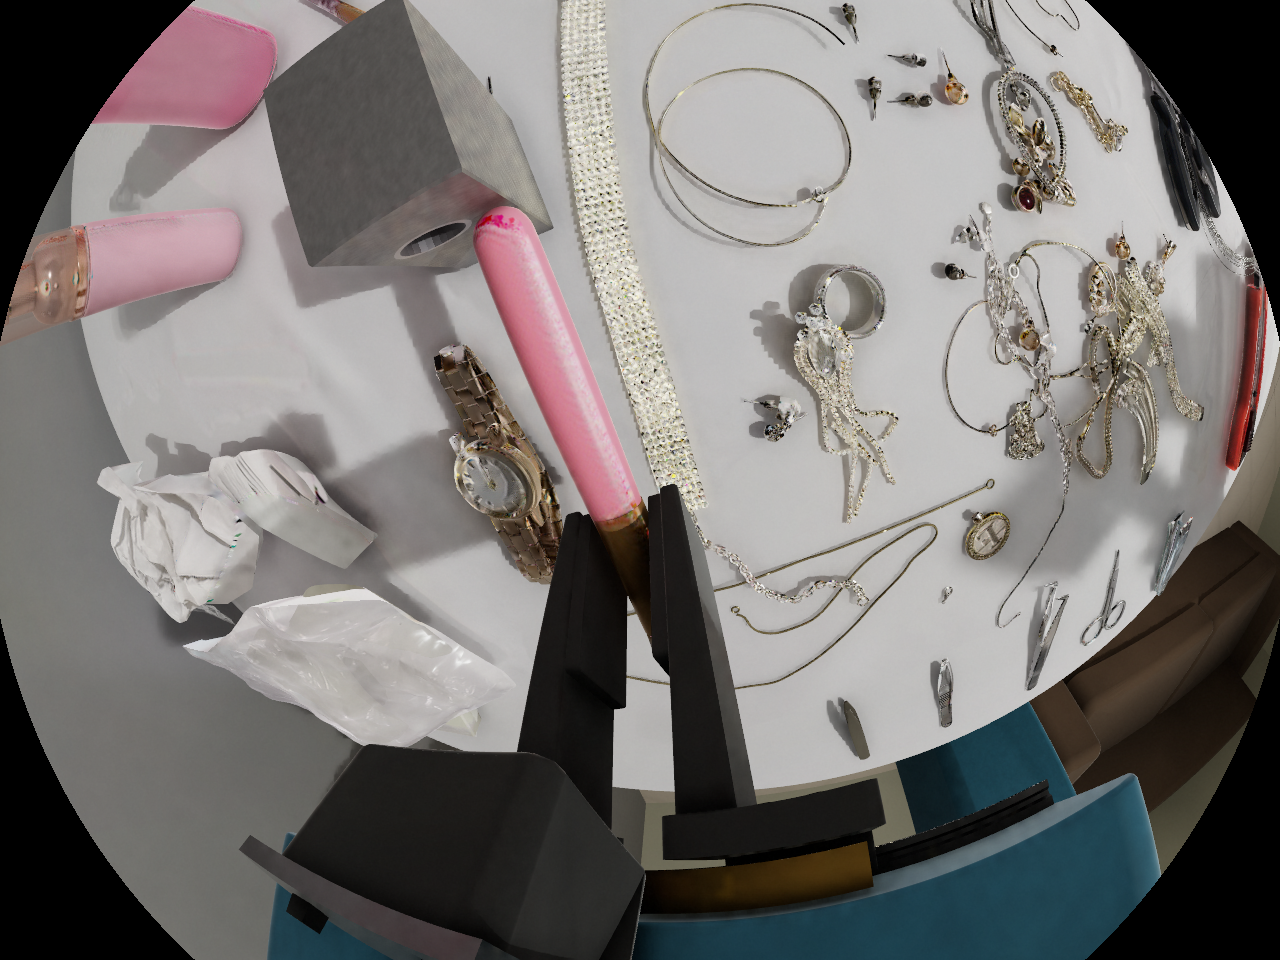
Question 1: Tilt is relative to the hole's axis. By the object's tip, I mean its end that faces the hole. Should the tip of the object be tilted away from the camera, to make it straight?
No

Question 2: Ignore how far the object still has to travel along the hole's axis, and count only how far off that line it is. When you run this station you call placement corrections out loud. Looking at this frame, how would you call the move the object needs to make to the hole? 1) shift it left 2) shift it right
1

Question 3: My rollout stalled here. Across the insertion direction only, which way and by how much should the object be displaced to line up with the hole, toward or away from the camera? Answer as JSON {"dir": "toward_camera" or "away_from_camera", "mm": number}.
{"dir": "away_from_camera", "mm": 6.6}
